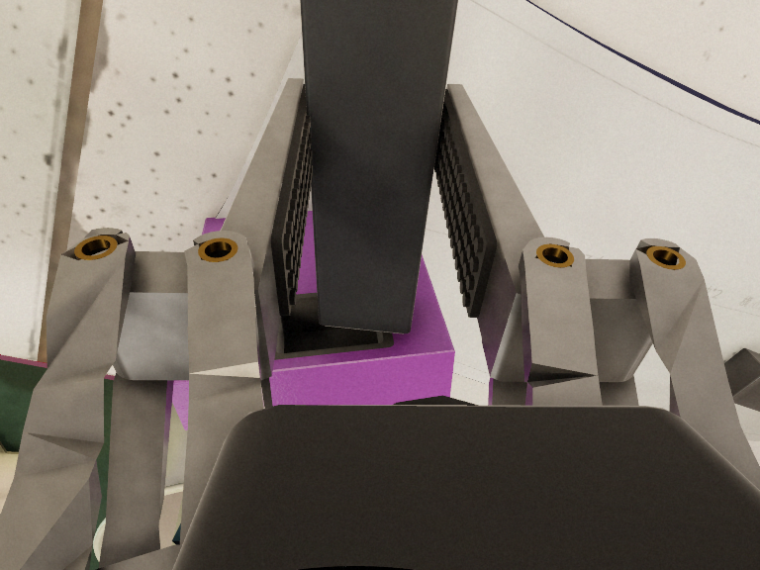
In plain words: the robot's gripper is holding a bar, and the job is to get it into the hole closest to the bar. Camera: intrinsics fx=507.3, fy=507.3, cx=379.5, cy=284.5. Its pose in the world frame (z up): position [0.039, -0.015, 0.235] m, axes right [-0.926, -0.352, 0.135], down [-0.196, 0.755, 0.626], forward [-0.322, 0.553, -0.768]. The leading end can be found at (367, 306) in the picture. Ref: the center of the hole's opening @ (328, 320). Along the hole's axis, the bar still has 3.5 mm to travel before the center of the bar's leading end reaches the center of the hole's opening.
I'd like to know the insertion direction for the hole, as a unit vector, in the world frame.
[-0.37, 0.93, 0.00]

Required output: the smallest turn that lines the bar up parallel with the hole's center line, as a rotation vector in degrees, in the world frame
[6, 2, 3]

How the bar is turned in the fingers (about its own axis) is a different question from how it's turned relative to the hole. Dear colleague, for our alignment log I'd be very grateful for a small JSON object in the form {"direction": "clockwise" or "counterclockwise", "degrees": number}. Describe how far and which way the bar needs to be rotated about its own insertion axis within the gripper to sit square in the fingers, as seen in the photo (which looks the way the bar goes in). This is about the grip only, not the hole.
{"direction": "counterclockwise", "degrees": 7}

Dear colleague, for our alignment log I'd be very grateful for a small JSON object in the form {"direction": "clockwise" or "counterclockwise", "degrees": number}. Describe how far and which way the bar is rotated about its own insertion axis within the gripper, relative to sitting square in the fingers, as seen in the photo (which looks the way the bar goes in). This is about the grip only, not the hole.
{"direction": "clockwise", "degrees": 7}

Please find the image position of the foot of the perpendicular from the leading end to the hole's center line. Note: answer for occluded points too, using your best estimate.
(327, 313)

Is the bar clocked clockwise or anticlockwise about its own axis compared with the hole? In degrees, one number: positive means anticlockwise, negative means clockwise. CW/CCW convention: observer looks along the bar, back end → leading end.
-13

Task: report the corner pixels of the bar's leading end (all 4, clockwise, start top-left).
(329, 279), (413, 287), (410, 335), (318, 326)

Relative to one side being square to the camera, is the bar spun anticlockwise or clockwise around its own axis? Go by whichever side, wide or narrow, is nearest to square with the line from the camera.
Clockwise

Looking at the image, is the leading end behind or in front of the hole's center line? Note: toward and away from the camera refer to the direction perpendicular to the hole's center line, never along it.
Behind

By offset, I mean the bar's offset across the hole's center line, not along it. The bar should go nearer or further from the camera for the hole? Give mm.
Nearer, 3 mm.

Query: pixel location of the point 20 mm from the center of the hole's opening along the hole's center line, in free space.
(324, 280)

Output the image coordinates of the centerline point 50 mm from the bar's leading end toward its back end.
(372, 203)

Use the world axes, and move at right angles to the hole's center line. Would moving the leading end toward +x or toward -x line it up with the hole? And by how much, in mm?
+x, 15 mm

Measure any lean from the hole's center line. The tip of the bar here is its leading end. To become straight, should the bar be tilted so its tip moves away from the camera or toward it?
It should be tilted so its tip moves toward the camera.

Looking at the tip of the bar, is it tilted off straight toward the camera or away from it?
Away

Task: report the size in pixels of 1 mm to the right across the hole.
2.5

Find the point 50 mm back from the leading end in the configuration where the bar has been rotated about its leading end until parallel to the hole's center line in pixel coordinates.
(362, 194)
